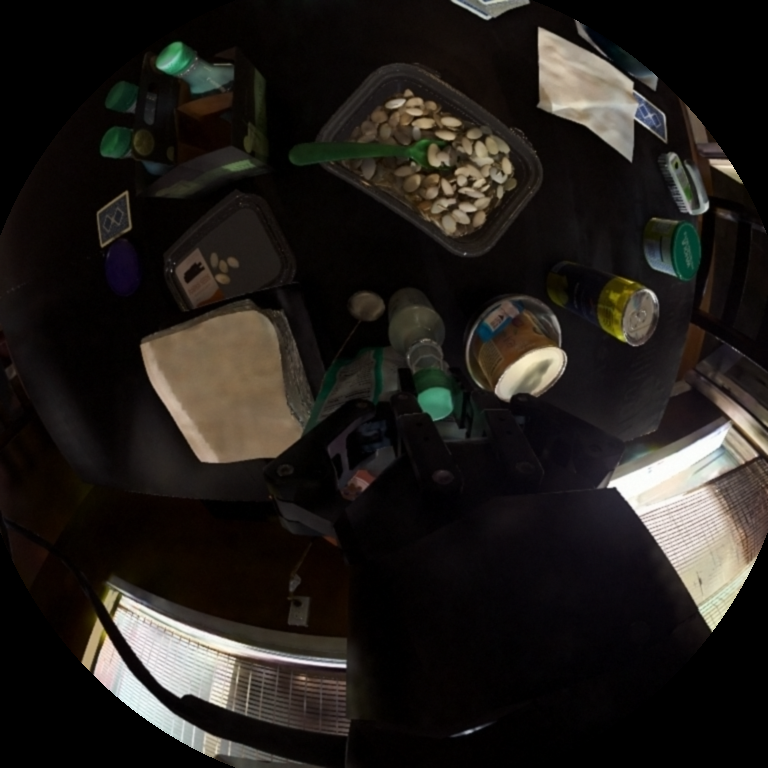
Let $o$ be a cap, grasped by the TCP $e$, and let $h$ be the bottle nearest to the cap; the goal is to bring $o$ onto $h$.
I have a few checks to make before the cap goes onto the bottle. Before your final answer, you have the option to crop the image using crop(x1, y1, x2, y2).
crop(380, 320, 480, 420)
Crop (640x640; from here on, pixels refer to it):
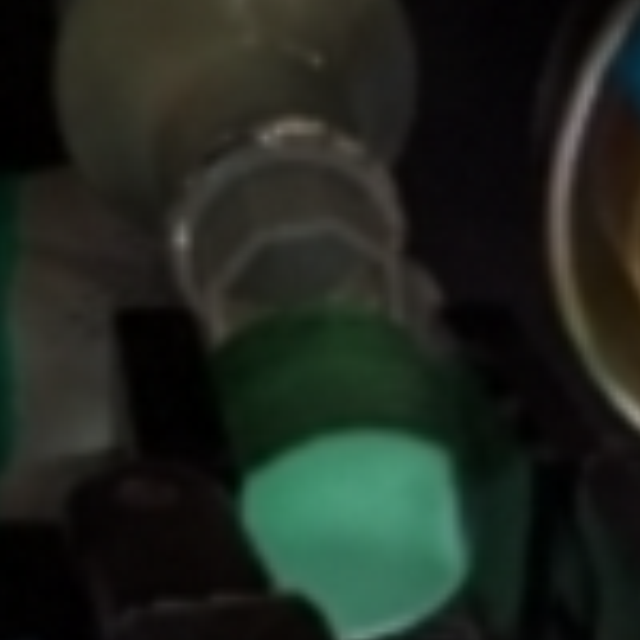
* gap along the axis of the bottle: 1.48 cm
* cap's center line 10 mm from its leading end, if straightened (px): (328, 472)
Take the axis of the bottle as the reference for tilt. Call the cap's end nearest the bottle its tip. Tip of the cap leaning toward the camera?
Yes
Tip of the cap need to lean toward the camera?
No
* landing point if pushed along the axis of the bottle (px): (292, 341)
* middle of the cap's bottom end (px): (312, 415)
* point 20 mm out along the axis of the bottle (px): (337, 412)
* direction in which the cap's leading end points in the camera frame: [-0.03, -0.56, 0.83]
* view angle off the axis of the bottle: 28°
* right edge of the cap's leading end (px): (440, 378)
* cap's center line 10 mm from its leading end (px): (330, 479)
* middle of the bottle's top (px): (307, 312)
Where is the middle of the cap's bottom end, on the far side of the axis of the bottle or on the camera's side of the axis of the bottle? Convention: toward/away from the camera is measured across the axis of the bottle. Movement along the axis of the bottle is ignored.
far side
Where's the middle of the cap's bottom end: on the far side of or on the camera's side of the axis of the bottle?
far side
